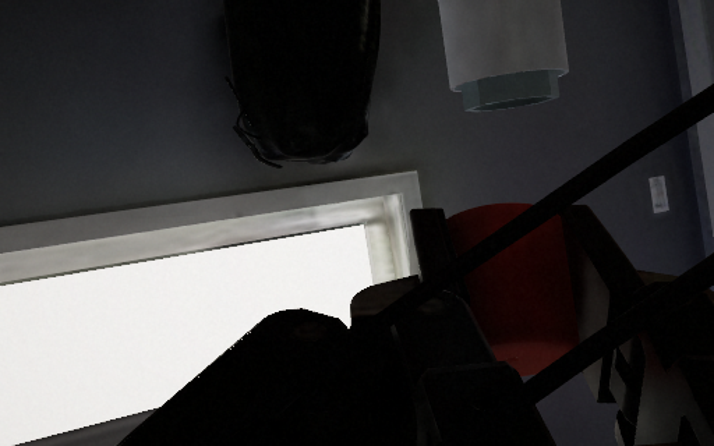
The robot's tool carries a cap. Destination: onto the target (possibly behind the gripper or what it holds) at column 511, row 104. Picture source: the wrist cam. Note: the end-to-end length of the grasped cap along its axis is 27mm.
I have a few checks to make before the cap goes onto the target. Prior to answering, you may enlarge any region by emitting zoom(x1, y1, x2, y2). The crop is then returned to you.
zoom(290, 0, 690, 400)
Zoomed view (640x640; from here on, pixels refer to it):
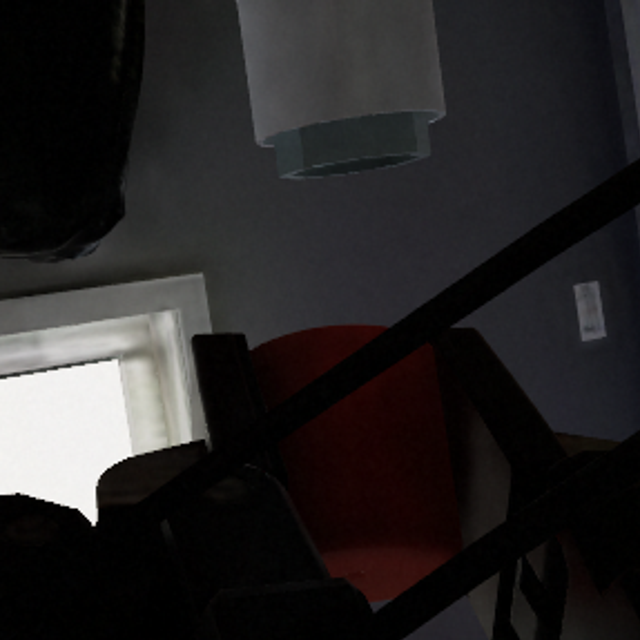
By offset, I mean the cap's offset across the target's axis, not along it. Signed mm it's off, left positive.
6.0 mm
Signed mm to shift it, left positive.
-6.0 mm
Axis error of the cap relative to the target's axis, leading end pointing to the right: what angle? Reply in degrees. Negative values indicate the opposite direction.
-0.3
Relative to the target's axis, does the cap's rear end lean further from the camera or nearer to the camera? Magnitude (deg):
Nearer, 27.9°
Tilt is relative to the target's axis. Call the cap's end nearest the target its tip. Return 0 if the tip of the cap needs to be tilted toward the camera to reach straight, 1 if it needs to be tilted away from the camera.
0
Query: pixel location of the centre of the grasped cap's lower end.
(331, 372)
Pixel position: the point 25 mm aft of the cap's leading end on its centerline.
(355, 564)
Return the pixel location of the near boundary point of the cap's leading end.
(323, 325)
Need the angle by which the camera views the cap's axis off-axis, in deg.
64.8°
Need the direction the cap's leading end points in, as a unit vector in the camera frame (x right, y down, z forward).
[-0.04, -0.89, 0.45]
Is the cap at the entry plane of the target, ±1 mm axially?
No
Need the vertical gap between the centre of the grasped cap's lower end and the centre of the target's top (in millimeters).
25.1 mm
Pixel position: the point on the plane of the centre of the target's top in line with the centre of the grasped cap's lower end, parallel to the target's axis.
(305, 173)
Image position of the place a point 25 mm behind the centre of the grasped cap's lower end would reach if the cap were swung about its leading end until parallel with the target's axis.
(356, 569)
